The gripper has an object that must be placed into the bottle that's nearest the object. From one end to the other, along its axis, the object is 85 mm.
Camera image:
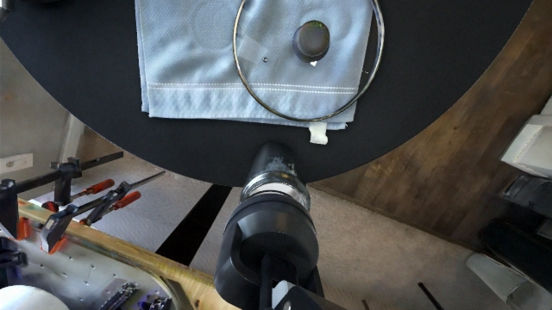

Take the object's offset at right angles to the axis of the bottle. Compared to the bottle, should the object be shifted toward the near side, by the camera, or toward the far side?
Toward the far side, 4.0 mm.

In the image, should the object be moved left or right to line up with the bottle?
Right
